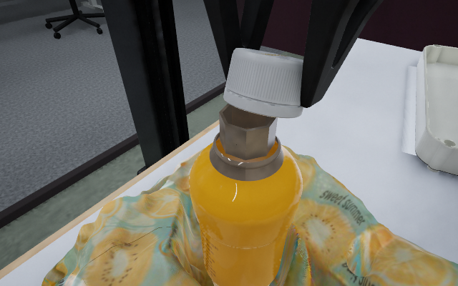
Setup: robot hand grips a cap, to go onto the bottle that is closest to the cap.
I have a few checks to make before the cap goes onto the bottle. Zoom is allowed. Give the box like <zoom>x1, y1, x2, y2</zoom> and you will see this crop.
<zoom>170, 40, 350, 220</zoom>
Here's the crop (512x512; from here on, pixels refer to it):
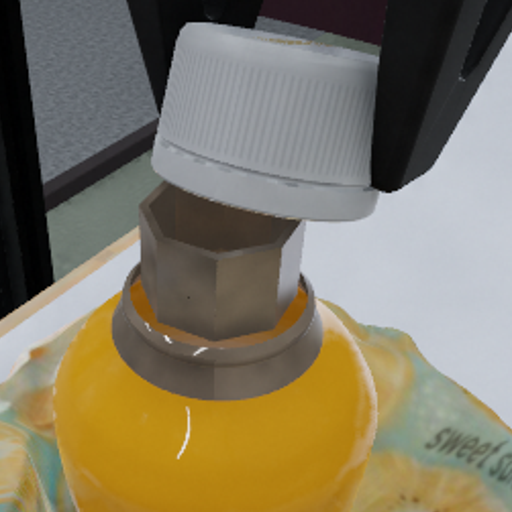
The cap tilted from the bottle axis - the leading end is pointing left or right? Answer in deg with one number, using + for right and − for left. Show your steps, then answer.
Leading end at [261, 185]
10 mm back along its center line: [278, 113]
If it were straight, that would be at [267, 119]
The difference has a component of 11.8 px right
At about 7.64 px/mm, that's 11.8 / 7.64 = 1.5 mm
Its rear end leans asin(1.5 / 10) = 9° that way, so its leading end points left
=> -9
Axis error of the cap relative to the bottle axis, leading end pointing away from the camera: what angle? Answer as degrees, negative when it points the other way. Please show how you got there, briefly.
If it were straight, the cap would be seen about 58° from end-on
It's seen about 77° from end-on
Its rear end leans 77 - 58 = 19° away from the camera, so its leading end points toward the camera
=> -19
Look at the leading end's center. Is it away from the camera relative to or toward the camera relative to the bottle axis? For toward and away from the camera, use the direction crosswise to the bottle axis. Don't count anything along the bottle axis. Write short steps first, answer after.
Leading end at [261, 185], bottle at [222, 209]
Gap along the axis ≈ 9.8 mm
Pushed straight on, it lands at [257, 242]
Its miss has a component of 31.7 px toward the camera
Scale that way ≈ 3.79 px/mm
Offset = 31.7 / 3.79 = 8.4 mm
=> Toward
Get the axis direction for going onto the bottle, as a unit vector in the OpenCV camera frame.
[0.01, 0.77, 0.64]
